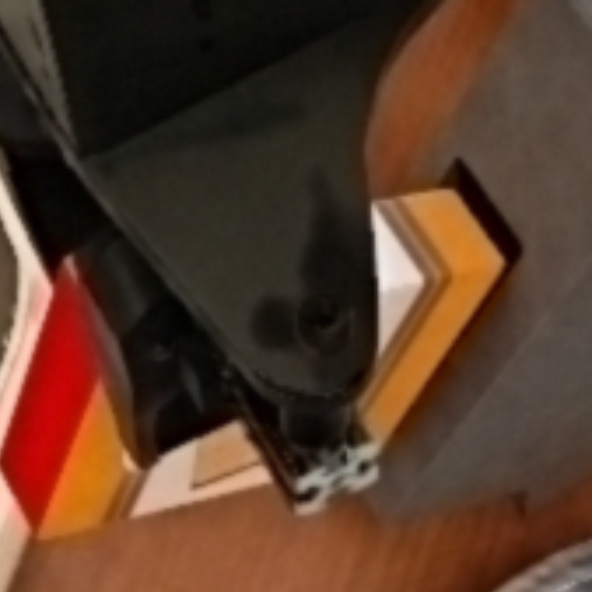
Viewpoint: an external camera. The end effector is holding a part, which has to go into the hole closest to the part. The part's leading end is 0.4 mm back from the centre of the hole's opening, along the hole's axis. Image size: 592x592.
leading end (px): x=416, y=328
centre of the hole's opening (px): x=416, y=313
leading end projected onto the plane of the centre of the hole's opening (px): x=418, y=328

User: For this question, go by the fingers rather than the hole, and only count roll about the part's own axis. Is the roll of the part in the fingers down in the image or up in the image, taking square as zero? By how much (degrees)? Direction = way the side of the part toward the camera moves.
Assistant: up, 1 degree

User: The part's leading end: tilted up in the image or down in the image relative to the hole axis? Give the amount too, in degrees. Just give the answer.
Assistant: 0 degrees

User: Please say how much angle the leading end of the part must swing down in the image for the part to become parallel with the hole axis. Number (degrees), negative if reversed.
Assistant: 0
